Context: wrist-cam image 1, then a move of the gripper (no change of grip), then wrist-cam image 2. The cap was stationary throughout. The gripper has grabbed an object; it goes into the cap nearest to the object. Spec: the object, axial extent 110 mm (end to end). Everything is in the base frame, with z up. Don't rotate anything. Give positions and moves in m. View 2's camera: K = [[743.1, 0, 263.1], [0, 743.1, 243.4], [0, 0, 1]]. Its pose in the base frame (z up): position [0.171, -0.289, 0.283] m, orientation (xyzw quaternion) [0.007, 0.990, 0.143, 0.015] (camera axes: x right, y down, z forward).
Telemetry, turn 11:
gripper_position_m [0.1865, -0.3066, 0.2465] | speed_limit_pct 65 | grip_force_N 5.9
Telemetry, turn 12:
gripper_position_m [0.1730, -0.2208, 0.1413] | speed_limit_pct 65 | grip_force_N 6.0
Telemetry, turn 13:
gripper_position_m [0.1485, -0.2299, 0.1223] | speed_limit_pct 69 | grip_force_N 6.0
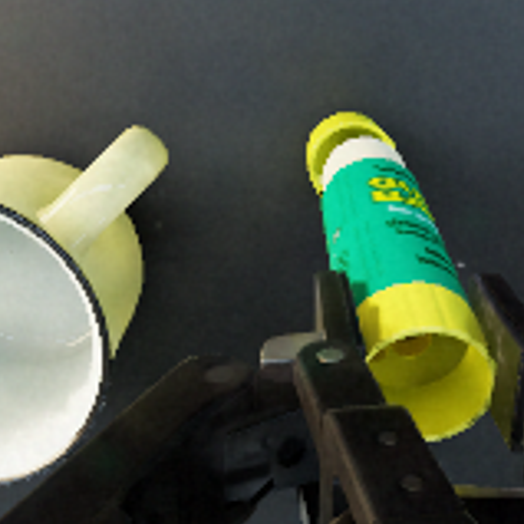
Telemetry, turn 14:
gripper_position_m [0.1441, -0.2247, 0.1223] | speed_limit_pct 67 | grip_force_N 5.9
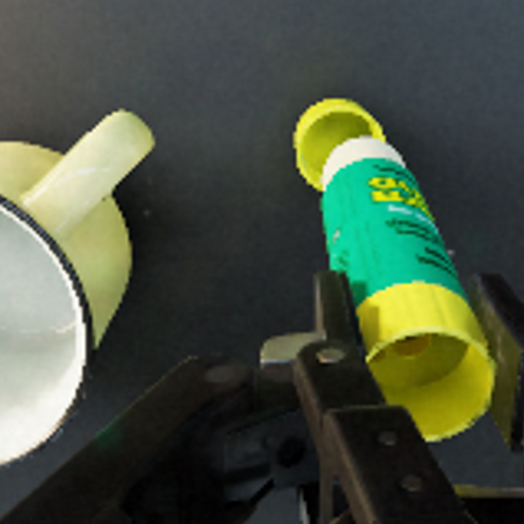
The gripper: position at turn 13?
[0.1485, -0.2299, 0.1223]
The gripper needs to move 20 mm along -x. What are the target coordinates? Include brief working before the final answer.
Now at [0.1441, -0.2247, 0.1223]
Move by [-0.0200, 0.0000, 0.0000]
x: 0.1441 - 0.0200 = 0.1241
y: -0.2247 + 0.0000 = -0.2247
z: 0.1223 + 0.0000 = 0.1223
Answer: [0.1241, -0.2247, 0.1223]
